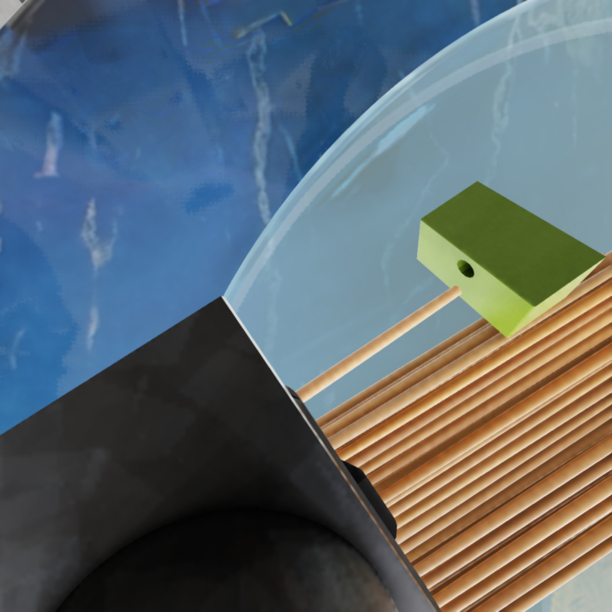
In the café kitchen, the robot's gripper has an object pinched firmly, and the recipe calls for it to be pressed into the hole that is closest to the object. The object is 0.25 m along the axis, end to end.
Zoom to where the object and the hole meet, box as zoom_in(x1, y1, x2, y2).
zoom_in(410, 220, 540, 350)
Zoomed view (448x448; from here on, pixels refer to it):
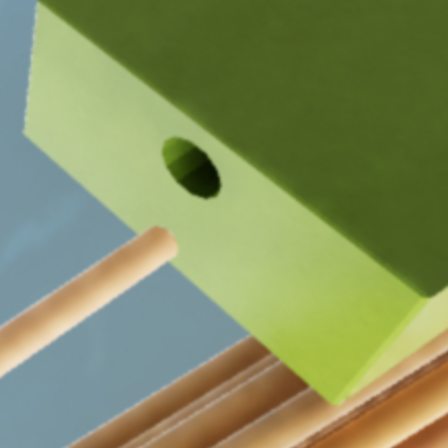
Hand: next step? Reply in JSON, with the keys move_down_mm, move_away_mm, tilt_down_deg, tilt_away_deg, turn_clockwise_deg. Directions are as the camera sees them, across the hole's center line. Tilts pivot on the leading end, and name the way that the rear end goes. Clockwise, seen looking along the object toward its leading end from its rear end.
{"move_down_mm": -6.4, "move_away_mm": 7.4, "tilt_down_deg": 0, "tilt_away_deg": 0, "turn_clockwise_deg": 0}
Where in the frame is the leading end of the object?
(167, 238)
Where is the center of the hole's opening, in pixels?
(190, 168)
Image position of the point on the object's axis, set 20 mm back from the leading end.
(54, 314)
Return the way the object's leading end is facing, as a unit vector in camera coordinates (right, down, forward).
[0.83, -0.55, 0.05]
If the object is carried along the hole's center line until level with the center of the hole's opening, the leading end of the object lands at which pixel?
(243, 185)
